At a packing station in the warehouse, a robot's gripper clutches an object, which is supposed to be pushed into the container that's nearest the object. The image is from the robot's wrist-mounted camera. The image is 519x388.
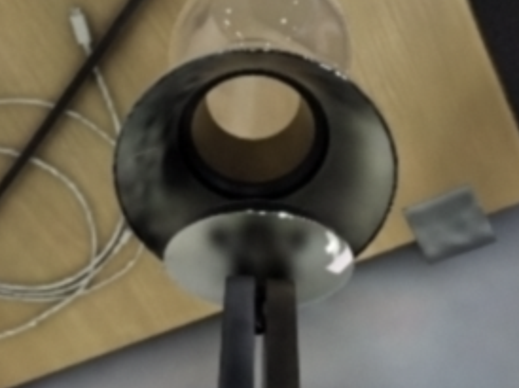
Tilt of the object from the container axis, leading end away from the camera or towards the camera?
towards
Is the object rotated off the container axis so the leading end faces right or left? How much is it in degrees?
1.3 deg left
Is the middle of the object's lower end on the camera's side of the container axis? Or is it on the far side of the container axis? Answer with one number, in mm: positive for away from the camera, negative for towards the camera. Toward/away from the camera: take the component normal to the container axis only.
+13.4
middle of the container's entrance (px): (254, 182)
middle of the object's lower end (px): (257, 243)
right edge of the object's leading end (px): (337, 245)
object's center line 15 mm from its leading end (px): (257, 294)
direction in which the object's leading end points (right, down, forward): [0.05, -0.67, 0.74]
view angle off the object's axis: 58.3 deg
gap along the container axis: 10.3 mm
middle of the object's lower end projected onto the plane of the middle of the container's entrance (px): (257, 221)
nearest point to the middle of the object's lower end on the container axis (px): (253, 203)
